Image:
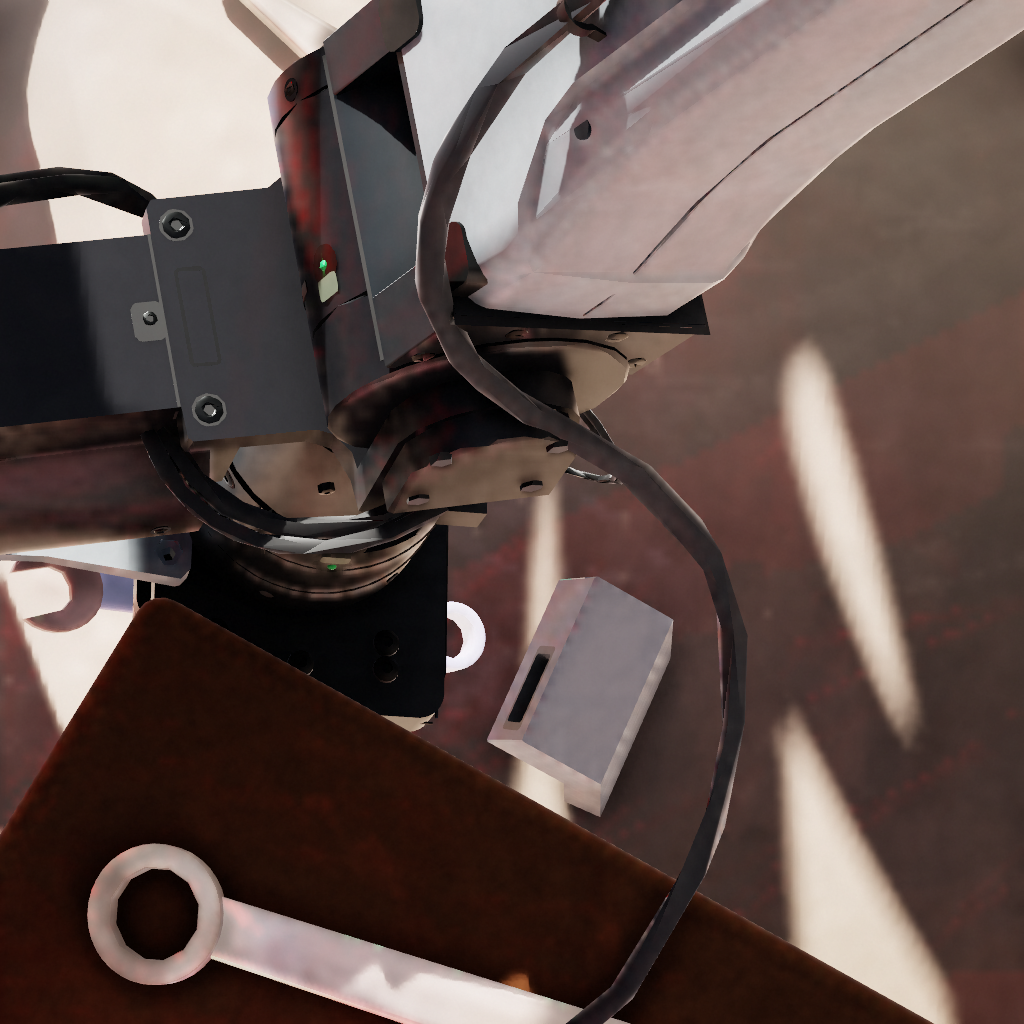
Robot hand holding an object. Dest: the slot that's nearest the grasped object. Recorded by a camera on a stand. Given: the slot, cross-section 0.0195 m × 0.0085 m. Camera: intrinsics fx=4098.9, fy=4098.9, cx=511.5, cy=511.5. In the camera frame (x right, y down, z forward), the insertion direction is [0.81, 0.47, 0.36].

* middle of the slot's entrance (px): [529, 687]
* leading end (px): [480, 641]
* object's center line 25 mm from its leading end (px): [390, 629]
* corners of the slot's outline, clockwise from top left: [537, 653], [551, 653], [520, 722], [506, 722]
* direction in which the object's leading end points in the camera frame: [0.90, 0.13, 0.43]
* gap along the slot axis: 15 mm
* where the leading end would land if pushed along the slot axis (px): [529, 668]
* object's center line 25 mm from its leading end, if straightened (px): [398, 595]
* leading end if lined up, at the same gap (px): [480, 660]
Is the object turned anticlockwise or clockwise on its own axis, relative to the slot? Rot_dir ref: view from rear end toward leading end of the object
anticlockwise
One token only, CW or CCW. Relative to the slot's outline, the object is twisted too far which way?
CCW
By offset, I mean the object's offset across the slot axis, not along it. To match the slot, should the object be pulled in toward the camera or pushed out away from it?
Pulled in
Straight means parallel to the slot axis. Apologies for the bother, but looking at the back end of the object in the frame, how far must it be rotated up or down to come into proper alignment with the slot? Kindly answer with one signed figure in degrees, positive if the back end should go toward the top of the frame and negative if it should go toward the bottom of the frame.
+20°
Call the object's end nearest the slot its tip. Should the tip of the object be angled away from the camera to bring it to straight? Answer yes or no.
no
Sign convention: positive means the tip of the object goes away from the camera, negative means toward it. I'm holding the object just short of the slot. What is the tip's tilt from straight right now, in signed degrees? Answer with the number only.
5
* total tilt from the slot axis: 20°
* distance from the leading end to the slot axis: 8 mm
